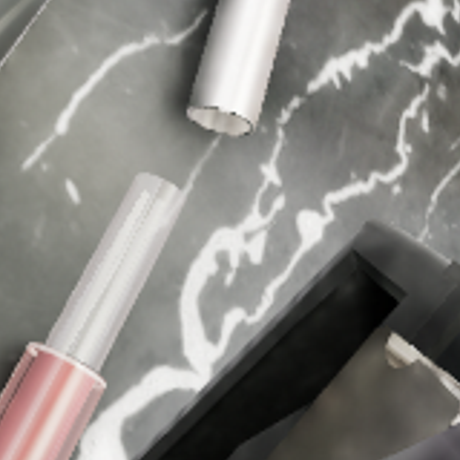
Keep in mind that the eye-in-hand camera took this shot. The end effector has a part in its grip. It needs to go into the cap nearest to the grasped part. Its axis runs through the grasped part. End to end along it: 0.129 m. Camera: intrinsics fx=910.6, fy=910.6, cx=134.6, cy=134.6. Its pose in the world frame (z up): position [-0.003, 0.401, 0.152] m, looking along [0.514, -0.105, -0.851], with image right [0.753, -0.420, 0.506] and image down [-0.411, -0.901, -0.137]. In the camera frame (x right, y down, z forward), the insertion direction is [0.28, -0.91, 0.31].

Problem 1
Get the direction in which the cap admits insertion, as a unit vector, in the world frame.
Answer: [0.75, 0.66, 0.00]
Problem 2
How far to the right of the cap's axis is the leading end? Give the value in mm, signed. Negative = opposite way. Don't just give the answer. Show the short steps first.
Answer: Leading end at (160, 189), cap at (220, 121)
Gap along the axis ≈ 17.4 mm
Pushed straight in, it lands at (185, 106)
Its miss has a component of 37.8 px to the left
Scale that way ≈ 5.12 px/mm
Offset = 37.8 / 5.12 = 7.4 mm
So: -7.4
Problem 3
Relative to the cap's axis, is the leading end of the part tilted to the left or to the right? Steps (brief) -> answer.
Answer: Leading end at (160, 189)
50 mm back along its center line: (29, 436)
If it were straight, that would be at (80, 458)
The difference has a component of 53.8 px to the left
At about 5.91 px/mm, that's 53.8 / 5.91 = 9.1 mm
Its tail end leans asin(9.1 / 50) = 10° that way, so its leading end points to the right
So: right
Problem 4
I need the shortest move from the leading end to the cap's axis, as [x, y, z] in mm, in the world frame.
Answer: [5.1, -5.7, 1.5]
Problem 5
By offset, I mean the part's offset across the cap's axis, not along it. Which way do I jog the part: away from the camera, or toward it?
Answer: away
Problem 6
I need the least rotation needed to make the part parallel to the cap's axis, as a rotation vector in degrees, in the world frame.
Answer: [0, 0, 12]
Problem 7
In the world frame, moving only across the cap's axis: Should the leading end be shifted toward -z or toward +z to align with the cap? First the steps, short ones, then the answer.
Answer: Move to the right ≈ 7.4 mm, along [0.57, -0.65, 0.50]
Move away from the viewer ≈ 2.6 mm, along [0.33, -0.37, -0.86]
z: 7.4 × 0.5 + 2.6 × -0.86 = 1.5 mm
So: +z
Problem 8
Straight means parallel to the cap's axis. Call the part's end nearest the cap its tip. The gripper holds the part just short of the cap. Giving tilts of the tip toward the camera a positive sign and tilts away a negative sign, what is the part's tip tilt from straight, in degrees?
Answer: -6°
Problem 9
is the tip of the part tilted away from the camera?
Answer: yes
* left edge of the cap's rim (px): (191, 112)
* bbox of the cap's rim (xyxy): [191, 108, 249, 134]
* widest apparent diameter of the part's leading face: 55 px
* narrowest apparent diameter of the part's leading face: 20 px
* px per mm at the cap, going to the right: 5.1
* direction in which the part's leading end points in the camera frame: [0.45, -0.80, 0.40]
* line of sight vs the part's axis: 69°
